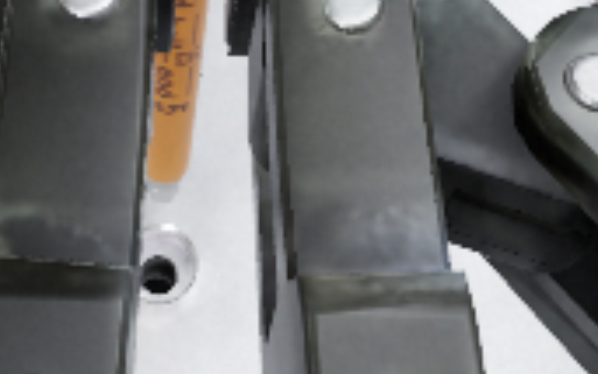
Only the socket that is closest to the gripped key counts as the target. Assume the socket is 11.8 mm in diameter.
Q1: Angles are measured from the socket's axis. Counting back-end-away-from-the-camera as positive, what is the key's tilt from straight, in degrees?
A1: 5 degrees
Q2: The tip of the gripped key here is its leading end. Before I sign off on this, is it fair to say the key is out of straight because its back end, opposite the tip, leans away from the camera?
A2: Yes
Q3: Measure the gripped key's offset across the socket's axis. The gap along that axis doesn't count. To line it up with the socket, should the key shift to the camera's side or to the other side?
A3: the camera's side
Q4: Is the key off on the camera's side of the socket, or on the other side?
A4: the other side
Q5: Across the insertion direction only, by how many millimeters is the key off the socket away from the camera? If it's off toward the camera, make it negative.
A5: +5.0 mm
